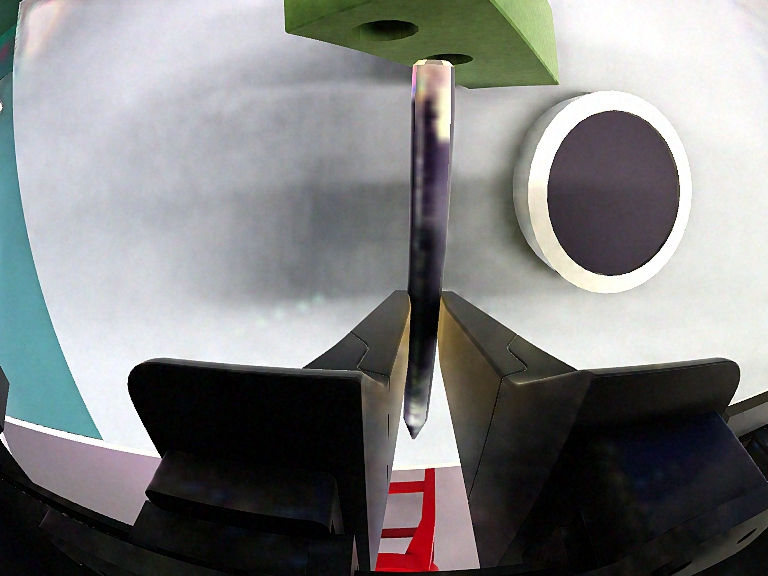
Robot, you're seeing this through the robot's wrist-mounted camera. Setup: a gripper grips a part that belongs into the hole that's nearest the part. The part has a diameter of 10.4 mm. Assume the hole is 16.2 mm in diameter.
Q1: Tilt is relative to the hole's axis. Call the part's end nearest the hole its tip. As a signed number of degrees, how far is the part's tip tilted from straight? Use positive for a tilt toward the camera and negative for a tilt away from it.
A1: +7.8°

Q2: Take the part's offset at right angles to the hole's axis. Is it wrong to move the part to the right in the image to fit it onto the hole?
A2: Yes

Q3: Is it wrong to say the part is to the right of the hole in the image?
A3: No

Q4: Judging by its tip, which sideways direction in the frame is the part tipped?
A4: Right
